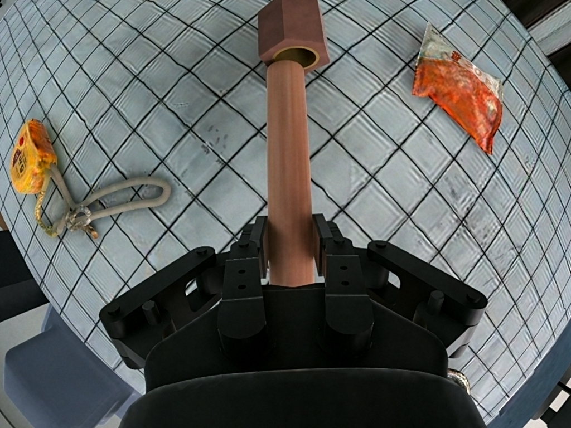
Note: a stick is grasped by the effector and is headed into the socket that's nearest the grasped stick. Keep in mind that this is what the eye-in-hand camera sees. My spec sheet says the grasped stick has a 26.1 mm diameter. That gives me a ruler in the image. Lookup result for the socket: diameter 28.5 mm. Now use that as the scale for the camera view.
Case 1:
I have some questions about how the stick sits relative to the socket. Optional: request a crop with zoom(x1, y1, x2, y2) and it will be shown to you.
zoom(190, 0, 390, 200)
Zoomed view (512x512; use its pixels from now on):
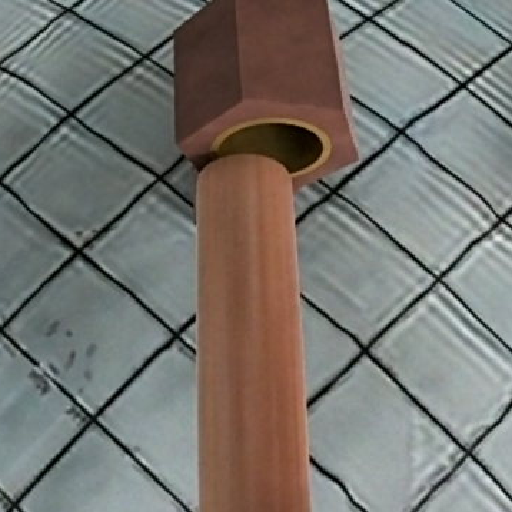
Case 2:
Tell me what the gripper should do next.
Swing the stick's back end 8.5° away from the camera, pivoting on its leading end. Shift the stick 7.9 mm right and 7.1 mm towards the camera. Then guide it straight in.
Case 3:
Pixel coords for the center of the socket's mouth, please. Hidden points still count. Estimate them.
[270, 151]
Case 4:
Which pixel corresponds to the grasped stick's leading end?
[244, 180]
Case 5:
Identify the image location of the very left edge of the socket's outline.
[217, 155]
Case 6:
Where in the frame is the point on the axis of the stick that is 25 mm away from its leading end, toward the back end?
[246, 252]
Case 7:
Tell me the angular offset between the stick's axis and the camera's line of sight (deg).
51.3
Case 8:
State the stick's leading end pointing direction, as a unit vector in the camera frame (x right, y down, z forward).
[-0.03, -0.99, 0.12]
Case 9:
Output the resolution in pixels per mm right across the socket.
3.7
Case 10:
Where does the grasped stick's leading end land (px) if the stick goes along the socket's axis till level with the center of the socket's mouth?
[243, 166]
